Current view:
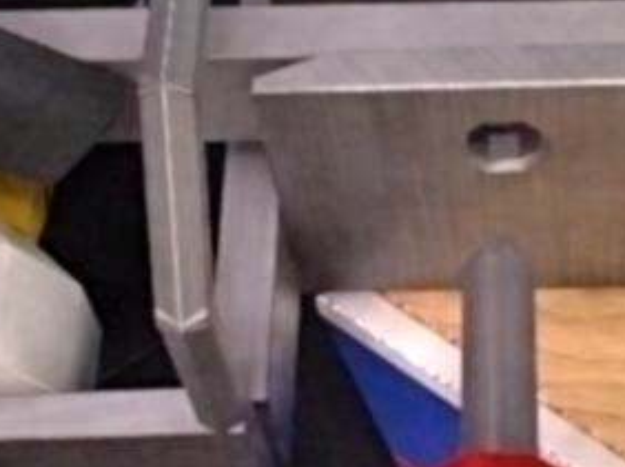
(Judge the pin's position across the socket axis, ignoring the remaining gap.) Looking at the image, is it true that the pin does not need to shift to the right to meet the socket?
No
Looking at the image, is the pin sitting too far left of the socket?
Yes
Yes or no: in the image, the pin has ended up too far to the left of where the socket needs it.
Yes
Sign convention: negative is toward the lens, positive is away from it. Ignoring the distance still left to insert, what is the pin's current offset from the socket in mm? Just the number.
-9.3
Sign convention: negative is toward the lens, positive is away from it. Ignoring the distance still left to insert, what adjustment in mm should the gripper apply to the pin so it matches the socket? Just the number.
9.3
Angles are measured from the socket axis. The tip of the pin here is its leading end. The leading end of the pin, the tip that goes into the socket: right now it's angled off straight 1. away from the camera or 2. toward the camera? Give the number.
1
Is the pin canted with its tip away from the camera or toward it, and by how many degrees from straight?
Tip away from the camera, 12°
